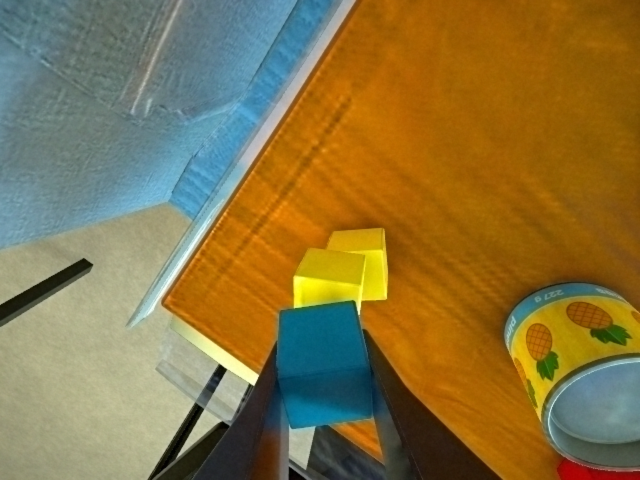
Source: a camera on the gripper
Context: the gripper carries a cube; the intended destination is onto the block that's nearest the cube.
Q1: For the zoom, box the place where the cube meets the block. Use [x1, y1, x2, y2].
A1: [220, 230, 420, 430]
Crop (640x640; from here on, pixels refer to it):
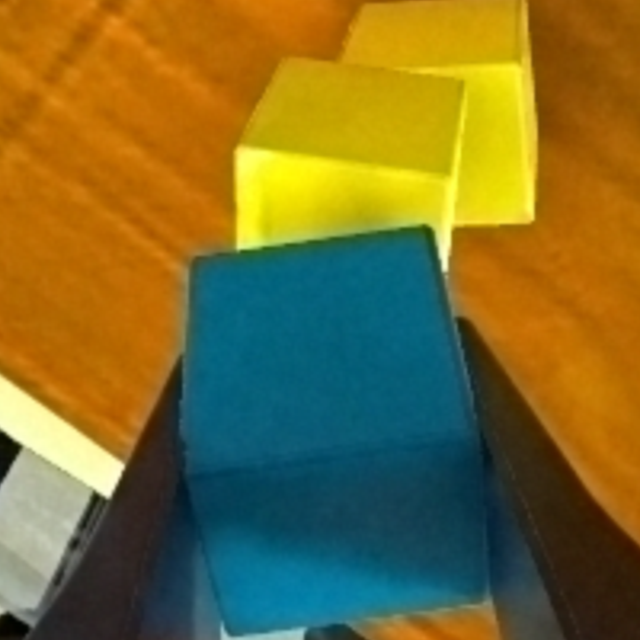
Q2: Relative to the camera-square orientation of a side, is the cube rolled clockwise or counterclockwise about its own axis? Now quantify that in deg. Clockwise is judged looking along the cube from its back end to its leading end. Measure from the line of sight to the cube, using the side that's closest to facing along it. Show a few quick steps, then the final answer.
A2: Across its leading end, its midline runs from (209, 340) to (440, 308)
Square to the camera, that would run from (208, 336) to (440, 313)
So it's rolled about 3° counterclockwise
Final answer: 3 degrees counterclockwise
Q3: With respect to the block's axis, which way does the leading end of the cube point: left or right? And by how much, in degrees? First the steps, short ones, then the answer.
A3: Leading end at (325, 324)
20 mm back along its center line: (338, 466)
If it were straight, that would be at (291, 445)
The difference has a component of 51.5 px right
At about 9.39 px/mm, that's 51.5 / 9.39 = 5.5 mm
Its back end leans asin(5.5 / 20) = 16° that way, so its leading end points left
Final answer: 16 degrees left
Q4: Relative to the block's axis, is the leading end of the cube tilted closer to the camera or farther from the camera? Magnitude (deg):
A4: 5 degrees closer
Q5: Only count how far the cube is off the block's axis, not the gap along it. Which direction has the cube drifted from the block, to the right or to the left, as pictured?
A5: It has drifted to the right.
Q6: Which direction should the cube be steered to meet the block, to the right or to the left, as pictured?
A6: It should be steered to the left.
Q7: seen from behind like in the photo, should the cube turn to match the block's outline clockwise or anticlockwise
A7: clockwise
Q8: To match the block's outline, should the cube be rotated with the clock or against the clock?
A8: with
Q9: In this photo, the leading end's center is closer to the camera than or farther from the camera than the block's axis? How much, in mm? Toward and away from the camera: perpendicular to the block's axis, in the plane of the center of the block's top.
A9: 0.4 mm closer
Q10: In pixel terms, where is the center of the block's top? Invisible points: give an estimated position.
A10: (338, 259)
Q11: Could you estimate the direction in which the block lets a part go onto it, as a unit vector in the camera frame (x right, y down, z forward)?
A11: [0.18, -0.40, 0.90]
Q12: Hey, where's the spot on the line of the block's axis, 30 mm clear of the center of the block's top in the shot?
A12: (292, 420)
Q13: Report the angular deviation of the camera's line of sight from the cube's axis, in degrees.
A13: 48
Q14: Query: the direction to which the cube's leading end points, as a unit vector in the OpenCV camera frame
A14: [-0.07, -0.53, 0.84]
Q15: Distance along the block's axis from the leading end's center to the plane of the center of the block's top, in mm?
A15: 13.8 mm
